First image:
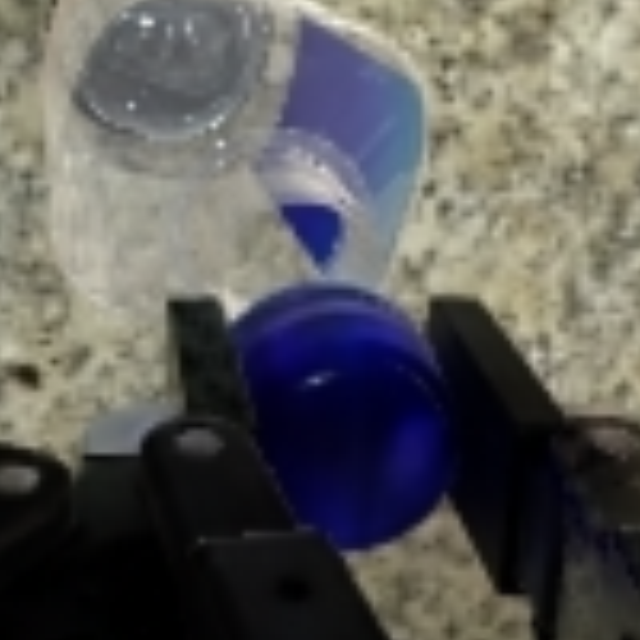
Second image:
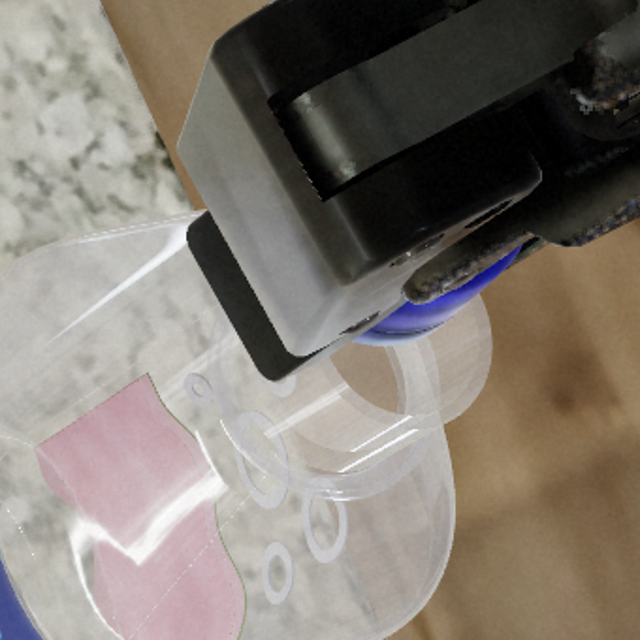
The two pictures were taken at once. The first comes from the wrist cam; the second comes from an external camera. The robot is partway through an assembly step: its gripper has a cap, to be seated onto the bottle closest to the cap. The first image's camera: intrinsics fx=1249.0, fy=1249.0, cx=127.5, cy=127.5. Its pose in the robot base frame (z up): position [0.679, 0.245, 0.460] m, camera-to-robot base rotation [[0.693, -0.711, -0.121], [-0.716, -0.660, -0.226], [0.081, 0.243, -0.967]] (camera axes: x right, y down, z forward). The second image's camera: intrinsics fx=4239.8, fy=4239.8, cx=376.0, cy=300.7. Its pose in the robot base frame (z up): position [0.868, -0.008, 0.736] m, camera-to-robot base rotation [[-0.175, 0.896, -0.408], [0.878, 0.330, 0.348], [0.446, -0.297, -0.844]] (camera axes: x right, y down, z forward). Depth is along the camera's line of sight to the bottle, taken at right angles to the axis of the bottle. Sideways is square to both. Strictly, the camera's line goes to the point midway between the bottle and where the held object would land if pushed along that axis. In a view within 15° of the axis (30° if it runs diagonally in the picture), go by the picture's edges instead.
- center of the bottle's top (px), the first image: (299, 278)
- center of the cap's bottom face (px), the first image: (318, 381)
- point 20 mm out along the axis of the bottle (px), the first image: (334, 336)
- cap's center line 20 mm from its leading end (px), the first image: (349, 464)
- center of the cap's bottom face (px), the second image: (359, 228)
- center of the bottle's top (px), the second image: (400, 329)
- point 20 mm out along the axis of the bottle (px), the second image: (477, 279)
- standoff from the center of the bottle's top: 6 mm
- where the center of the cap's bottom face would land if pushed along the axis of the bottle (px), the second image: (338, 243)
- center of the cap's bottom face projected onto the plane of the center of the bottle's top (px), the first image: (309, 363)

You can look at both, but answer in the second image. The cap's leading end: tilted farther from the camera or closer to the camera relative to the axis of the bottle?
closer

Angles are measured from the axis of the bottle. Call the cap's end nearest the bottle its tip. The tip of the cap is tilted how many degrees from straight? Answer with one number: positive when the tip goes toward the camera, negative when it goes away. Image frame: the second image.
+3°

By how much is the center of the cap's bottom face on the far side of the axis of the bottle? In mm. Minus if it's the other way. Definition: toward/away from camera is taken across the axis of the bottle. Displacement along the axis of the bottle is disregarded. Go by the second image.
-1

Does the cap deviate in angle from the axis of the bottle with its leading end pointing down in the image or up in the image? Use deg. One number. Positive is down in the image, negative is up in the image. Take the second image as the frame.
4

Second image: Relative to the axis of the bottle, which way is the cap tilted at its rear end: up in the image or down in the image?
up

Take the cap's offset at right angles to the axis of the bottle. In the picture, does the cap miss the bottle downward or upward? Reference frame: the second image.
It misses upward in the picture.

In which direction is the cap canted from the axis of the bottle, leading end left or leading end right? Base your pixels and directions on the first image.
right
